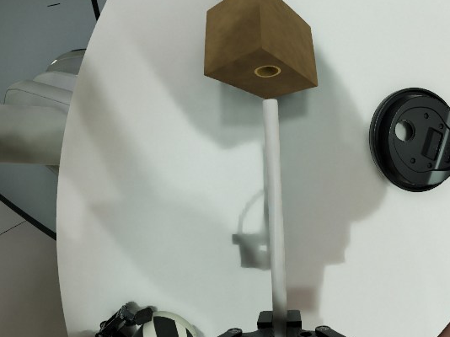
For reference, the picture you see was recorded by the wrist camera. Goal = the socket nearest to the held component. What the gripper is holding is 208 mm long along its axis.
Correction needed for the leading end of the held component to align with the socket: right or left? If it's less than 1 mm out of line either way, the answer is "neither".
neither
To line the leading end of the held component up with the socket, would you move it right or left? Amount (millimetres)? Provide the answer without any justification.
left, 0.4 mm
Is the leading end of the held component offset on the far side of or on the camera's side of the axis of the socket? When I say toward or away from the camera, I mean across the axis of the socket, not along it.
far side
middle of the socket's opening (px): (267, 71)
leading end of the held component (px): (269, 101)
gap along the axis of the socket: 16.7 mm
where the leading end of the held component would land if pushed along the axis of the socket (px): (268, 74)
